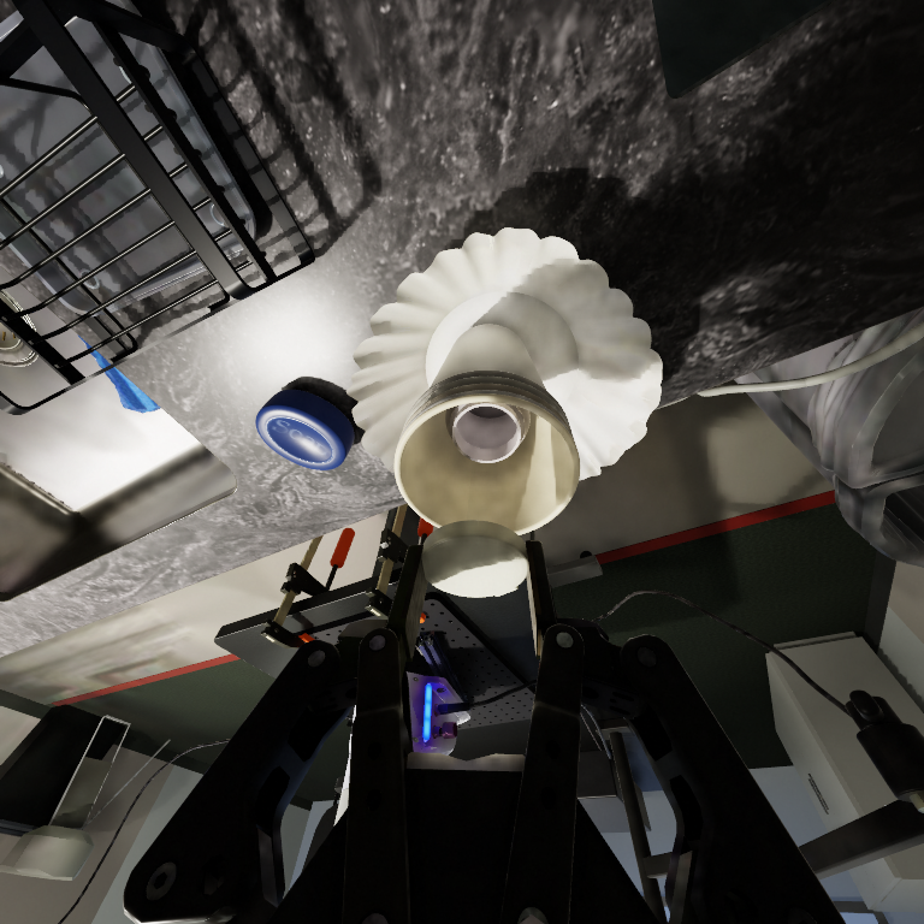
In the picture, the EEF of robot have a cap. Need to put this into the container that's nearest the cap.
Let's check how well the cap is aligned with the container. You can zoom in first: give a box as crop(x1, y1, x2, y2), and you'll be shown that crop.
crop(320, 300, 680, 660)
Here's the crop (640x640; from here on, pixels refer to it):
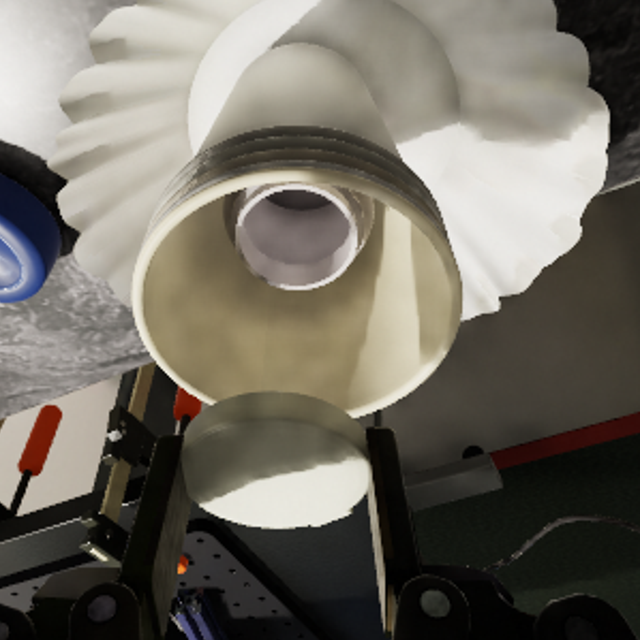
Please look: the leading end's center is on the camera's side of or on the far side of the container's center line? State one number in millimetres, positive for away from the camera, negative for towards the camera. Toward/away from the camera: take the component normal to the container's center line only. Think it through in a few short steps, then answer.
Leading end at [274, 450], container at [294, 316]
Gap along the axis ≈ 33.9 mm
Pushed straight in, it lands at [277, 351]
Its miss has a component of 35.0 px away from the camera
Scale that way ≈ 2.81 px/mm
Offset = 35.0 / 2.81 = 12.5 mm
=> 12.5
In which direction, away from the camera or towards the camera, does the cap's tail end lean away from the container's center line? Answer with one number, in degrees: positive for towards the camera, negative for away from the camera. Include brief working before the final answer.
If it were straight, the cap would be seen about 51° from end-on
It's seen about 55° from end-on
Its tail end leans 55 - 51 = 4° away from the camera, so its leading end points towards the camera
=> -4
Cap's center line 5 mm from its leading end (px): [274, 469]
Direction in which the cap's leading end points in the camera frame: [0.04, -0.65, 0.75]
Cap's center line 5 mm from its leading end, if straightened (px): [274, 468]
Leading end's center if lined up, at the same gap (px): [293, 415]
